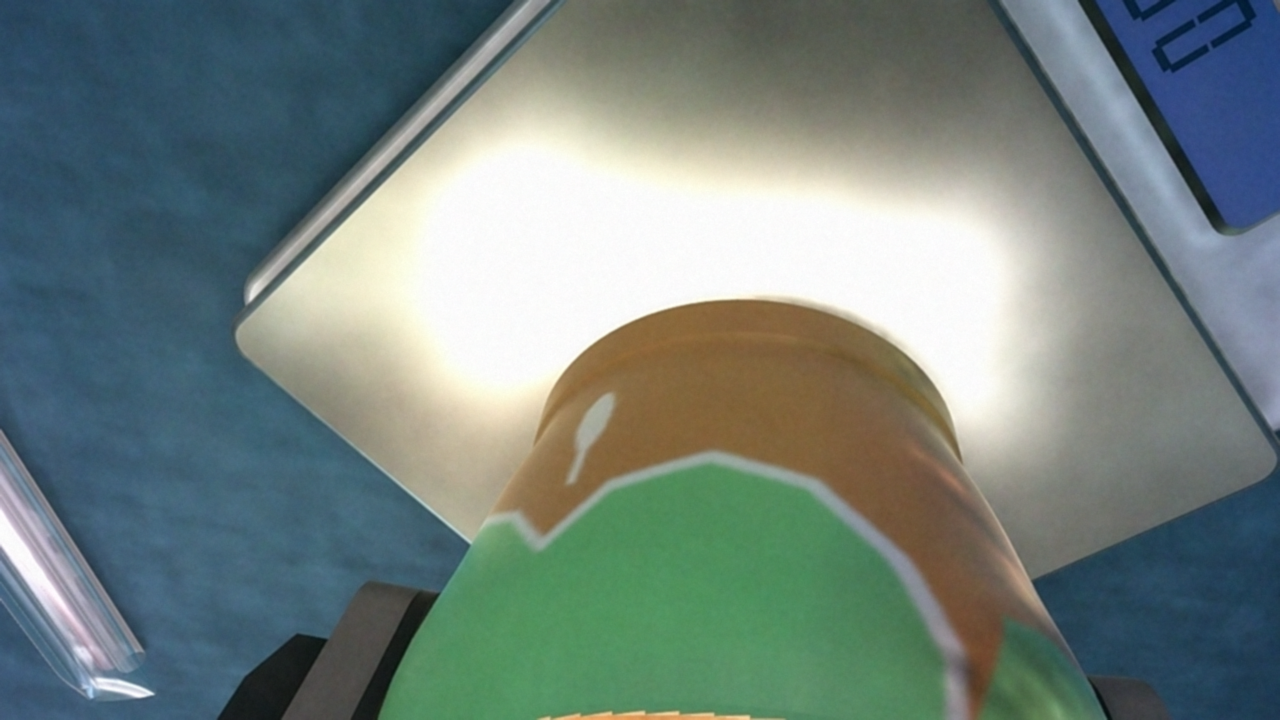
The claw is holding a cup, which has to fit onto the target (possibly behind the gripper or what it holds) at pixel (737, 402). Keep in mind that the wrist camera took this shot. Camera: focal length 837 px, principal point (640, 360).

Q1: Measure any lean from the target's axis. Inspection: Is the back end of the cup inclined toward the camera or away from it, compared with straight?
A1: The back end is inclined 8° away from the camera.

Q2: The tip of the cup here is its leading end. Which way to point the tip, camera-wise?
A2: Away from the camera.

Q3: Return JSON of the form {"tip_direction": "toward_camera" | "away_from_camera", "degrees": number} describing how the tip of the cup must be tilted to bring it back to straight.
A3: {"tip_direction": "away_from_camera", "degrees": 8}

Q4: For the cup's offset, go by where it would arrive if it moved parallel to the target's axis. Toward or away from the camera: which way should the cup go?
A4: Toward the camera

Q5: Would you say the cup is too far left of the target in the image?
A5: No

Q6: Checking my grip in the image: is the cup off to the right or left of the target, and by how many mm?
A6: Right, 1 mm

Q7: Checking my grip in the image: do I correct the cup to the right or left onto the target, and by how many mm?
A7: Left, 1 mm
